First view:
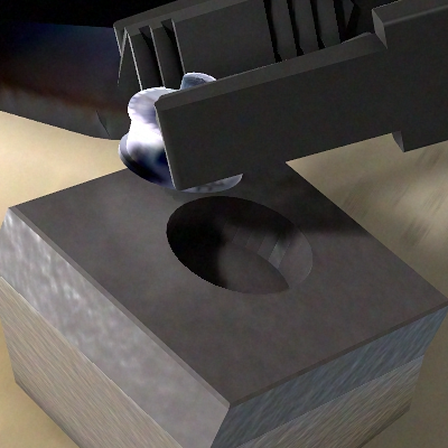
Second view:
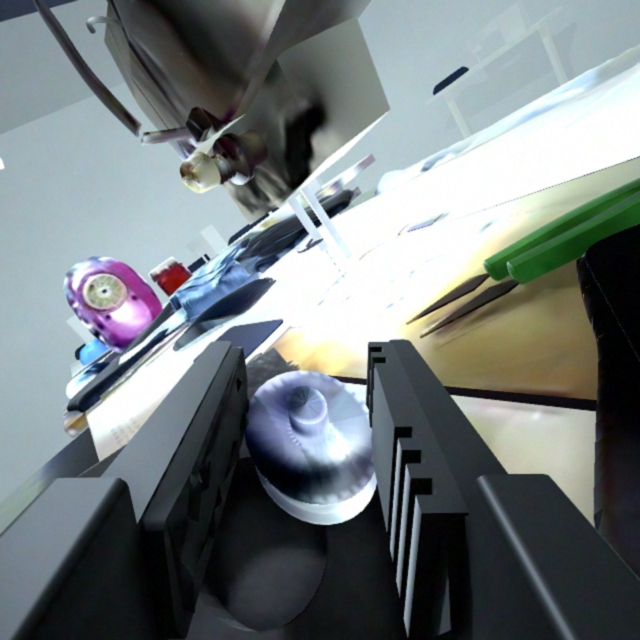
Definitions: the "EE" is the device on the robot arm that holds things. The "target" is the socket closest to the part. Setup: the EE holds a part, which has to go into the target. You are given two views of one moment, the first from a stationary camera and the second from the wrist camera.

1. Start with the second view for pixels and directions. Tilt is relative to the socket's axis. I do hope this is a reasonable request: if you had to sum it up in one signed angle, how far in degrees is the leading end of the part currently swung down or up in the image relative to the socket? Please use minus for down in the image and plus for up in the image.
-2°
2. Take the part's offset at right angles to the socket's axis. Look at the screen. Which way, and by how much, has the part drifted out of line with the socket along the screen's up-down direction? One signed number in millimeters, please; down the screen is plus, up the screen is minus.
-11 mm
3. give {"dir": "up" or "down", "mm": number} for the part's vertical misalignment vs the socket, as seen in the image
{"dir": "up", "mm": 11}
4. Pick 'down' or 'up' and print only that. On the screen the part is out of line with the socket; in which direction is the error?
up
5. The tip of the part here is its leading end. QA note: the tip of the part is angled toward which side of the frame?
Left
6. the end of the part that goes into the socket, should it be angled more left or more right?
right
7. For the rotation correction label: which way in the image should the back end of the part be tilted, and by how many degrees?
Left, 9°
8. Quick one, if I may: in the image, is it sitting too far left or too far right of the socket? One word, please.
right
